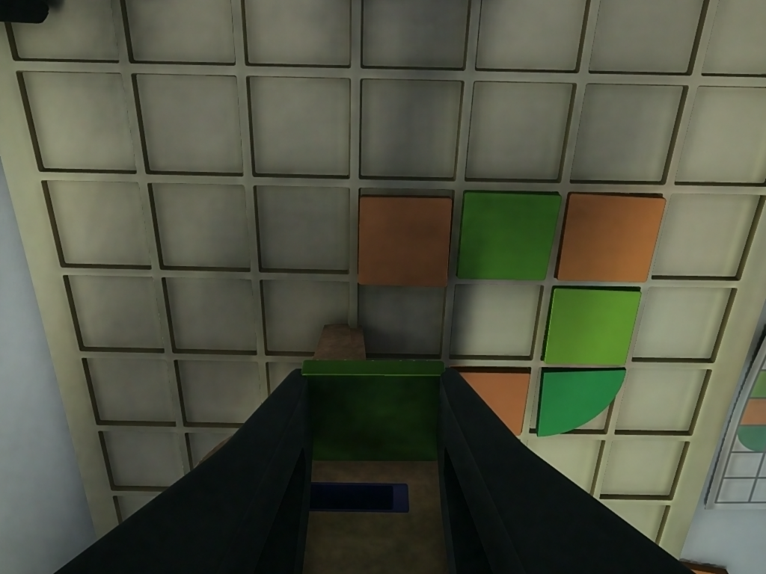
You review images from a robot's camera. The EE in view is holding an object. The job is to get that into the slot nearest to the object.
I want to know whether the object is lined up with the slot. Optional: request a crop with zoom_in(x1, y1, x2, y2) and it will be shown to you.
zoom_in(70, 154, 490, 574)
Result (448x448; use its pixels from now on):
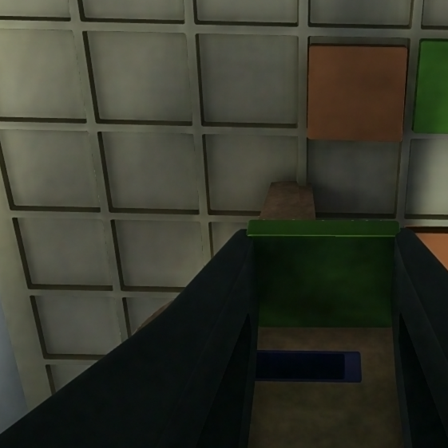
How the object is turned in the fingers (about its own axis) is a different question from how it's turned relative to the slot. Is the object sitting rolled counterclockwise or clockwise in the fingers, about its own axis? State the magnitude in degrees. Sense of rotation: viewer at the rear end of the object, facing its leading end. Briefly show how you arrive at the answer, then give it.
Across its leading end, its midline runs from x=258, y=319 to x=392, y=320
Square in the fingers, that would run from x=258, y=320 to x=392, y=320
So it's rolled about 0°
So: 0°
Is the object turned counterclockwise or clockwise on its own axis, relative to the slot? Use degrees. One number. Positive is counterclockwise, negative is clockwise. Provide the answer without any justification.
1
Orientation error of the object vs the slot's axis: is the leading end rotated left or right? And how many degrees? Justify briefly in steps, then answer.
Leading end at x=325, y=320
20 mm back along its center line: x=326, y=251
If it were straight, that would be at x=326, y=234
The difference has a component of 1.6 px left
At about 5.63 px/mm, that's 1.6 / 5.63 = 0.3 mm
Its rear end leans asin(0.3 / 20) = 1° that way, so its leading end points right
So: Right, 1°
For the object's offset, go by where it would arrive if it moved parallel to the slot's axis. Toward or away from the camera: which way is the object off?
Away from the camera
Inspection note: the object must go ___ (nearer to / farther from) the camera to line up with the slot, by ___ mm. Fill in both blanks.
Nearer to, 3.3 mm
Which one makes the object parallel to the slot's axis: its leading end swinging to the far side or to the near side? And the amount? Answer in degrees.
Near side, 13°
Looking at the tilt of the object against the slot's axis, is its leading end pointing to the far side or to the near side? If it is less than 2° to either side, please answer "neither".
Far side
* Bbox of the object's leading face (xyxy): [257, 311, 393, 328]
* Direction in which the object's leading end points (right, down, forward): [-0.02, 0.77, 0.64]
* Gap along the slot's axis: 8.1 mm
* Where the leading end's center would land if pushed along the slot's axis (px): x=324, y=351
